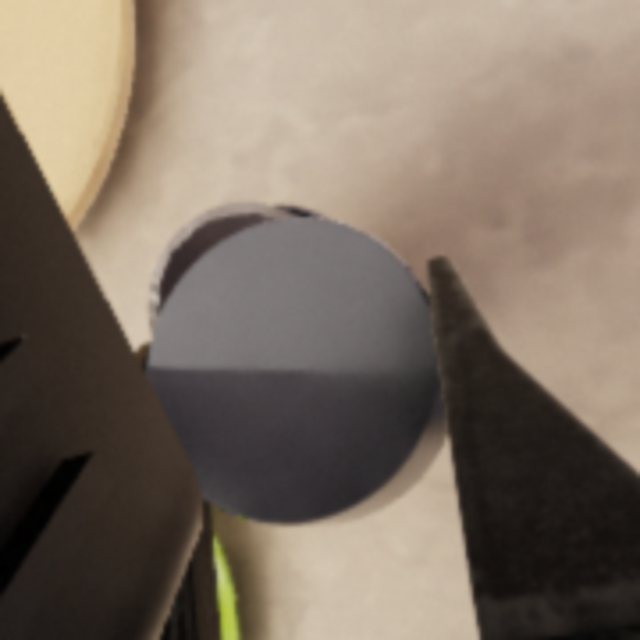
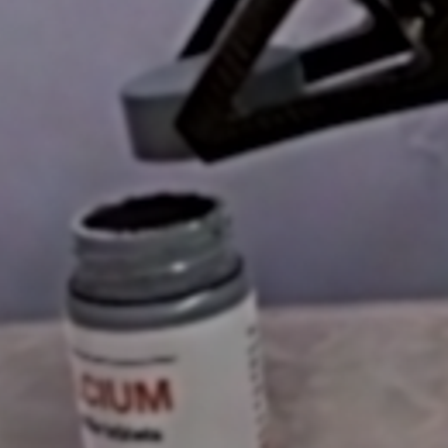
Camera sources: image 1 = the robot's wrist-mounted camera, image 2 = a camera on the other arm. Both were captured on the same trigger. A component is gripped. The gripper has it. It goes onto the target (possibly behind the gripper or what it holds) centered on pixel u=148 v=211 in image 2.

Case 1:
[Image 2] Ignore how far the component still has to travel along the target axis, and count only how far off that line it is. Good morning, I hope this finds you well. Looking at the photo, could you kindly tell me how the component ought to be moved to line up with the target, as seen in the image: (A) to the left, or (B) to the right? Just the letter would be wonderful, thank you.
A
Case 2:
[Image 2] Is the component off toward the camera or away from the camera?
away from the camera
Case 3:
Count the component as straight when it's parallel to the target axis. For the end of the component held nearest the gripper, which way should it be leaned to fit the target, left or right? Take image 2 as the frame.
right
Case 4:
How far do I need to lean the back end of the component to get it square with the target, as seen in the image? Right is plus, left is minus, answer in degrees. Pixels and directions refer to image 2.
7°
